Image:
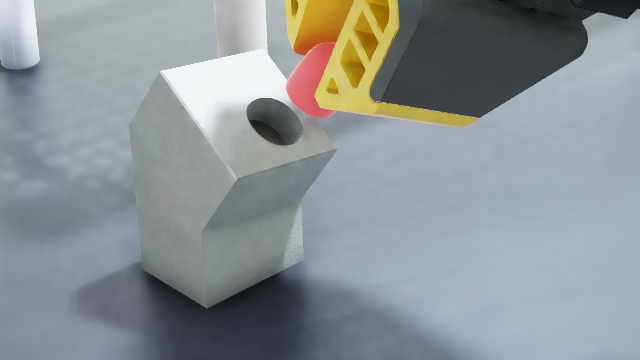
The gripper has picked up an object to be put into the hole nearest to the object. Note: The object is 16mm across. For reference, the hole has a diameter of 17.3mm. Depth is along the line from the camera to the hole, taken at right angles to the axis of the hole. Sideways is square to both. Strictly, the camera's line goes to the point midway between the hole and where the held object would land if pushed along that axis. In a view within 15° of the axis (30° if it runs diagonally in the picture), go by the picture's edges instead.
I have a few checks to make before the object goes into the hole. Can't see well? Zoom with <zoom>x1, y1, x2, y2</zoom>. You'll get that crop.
<zoom>220, 40, 360, 180</zoom>
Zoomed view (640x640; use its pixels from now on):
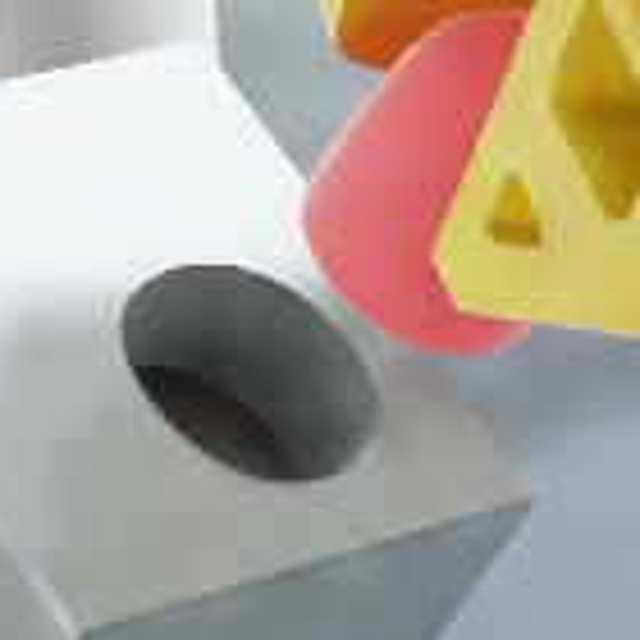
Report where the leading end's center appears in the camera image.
[415, 260]
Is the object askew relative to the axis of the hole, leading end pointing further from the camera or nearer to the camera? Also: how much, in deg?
1° nearer
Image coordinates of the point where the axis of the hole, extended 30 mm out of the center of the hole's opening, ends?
[468, 50]
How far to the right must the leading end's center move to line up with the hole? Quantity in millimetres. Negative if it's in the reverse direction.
-4.5
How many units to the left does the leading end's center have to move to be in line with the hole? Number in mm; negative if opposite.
+4.5
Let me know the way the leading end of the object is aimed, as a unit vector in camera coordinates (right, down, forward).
[-0.45, 0.61, 0.65]
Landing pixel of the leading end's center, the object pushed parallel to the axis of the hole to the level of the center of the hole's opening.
[337, 372]
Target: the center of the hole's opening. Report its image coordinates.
[251, 371]
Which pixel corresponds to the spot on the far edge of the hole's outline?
[303, 295]
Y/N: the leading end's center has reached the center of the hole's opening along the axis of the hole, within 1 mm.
no
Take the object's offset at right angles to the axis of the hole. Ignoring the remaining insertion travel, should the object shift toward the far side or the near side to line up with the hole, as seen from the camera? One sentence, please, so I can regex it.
It should shift toward the near side.
